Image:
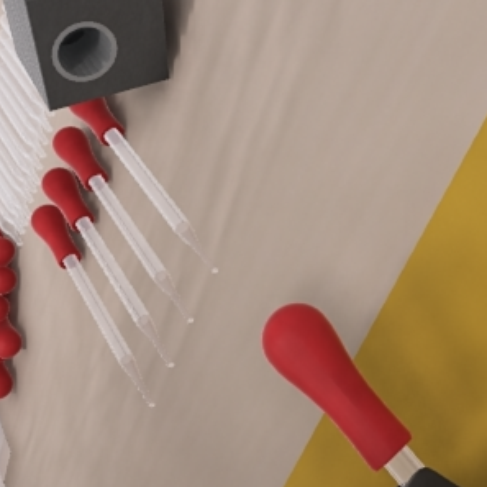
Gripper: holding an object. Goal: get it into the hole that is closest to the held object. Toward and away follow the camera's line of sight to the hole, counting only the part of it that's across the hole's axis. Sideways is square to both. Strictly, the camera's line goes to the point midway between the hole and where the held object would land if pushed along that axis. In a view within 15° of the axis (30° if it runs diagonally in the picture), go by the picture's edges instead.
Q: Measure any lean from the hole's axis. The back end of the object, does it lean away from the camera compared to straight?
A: Yes
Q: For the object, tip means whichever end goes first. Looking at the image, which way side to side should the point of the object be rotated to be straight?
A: Right
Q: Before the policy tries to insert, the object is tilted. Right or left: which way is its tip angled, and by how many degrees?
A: Left, 4 degrees
